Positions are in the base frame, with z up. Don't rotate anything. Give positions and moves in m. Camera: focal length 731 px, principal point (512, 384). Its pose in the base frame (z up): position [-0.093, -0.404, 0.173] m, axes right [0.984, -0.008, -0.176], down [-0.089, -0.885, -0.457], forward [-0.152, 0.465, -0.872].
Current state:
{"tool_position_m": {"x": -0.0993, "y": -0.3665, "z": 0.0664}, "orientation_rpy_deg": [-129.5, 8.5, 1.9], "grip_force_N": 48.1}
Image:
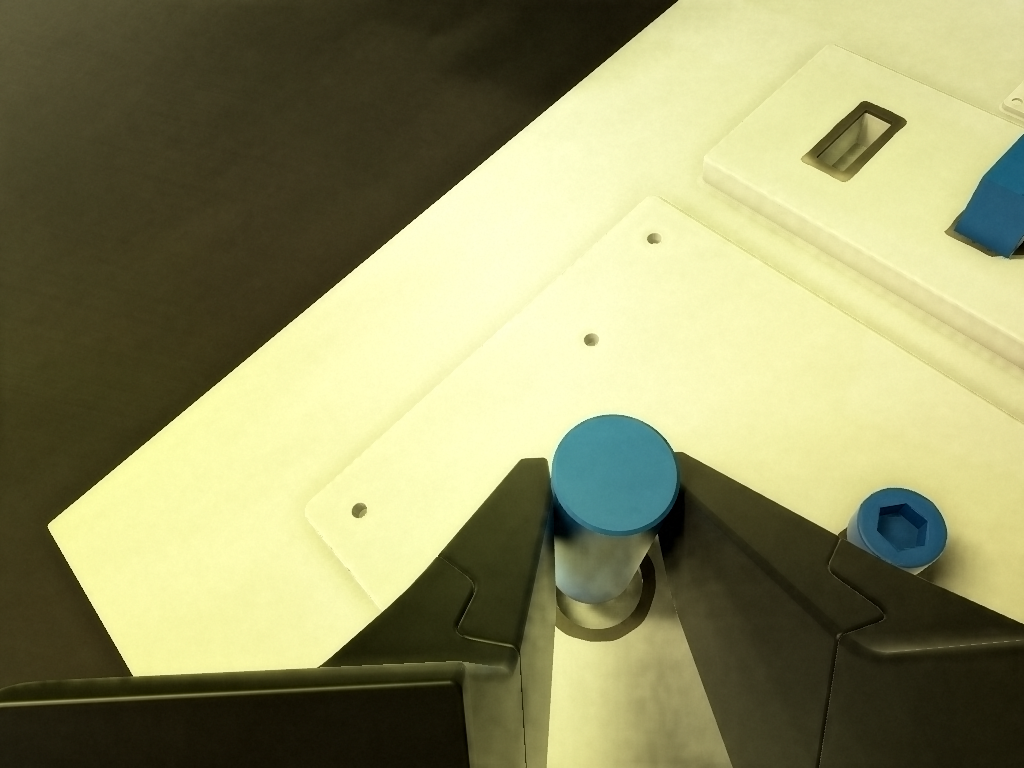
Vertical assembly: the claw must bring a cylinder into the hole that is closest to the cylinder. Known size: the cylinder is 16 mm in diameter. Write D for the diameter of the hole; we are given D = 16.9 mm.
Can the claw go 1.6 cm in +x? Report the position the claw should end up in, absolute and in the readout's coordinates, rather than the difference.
{"x": -0.0833, "y": -0.3665, "z": 0.0664}
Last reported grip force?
48.1 N
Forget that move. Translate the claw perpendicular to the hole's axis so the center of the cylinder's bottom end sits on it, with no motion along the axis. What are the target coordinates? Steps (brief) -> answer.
Now at {"x": -0.0993, "y": -0.3665, "z": 0.0664}
Move by {"x": 0.0005, "y": -0.0032, "z": 0.0000}
x: -0.0993 + 0.0005 = -0.0988
y: -0.3665 - 0.0032 = -0.3697
z: 0.0664 + 0.0000 = 0.0664
Answer: {"x": -0.0988, "y": -0.3697, "z": 0.0664}
